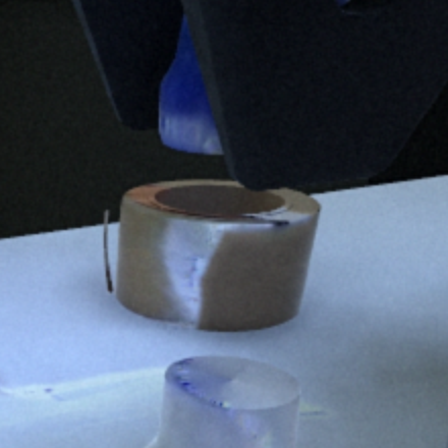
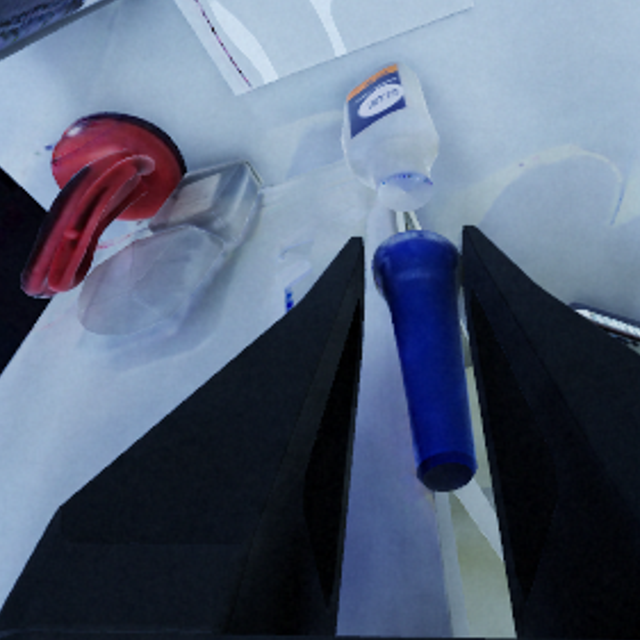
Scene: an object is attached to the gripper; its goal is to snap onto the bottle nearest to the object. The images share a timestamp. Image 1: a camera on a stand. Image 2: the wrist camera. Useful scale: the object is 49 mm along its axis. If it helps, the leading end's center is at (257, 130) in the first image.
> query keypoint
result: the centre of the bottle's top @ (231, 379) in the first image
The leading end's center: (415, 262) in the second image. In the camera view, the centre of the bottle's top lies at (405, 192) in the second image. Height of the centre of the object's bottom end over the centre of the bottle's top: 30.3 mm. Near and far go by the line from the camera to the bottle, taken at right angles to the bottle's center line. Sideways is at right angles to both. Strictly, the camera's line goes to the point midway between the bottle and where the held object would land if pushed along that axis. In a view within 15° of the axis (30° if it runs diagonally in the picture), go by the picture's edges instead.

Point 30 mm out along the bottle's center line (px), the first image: (271, 131)
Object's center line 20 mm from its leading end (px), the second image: (426, 326)
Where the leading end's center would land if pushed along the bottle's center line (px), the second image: (403, 187)
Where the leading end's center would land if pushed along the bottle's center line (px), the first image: (218, 382)
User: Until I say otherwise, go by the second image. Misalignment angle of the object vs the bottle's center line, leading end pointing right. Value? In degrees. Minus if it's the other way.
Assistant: 0.3
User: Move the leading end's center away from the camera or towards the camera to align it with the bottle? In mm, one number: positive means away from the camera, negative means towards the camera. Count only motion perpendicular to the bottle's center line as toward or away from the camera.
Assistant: 2.1
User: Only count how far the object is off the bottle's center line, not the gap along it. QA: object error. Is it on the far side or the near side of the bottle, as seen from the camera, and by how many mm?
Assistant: Near side, 2.1 mm
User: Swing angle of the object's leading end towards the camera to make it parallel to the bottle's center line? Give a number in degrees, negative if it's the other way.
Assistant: 6.8
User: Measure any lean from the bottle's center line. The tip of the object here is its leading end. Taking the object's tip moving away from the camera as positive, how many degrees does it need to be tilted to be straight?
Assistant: -6.8°
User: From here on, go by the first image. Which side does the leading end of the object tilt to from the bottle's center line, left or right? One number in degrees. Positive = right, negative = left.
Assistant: 5.5
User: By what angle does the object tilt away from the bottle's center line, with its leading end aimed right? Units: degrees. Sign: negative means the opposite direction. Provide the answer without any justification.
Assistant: 5.5
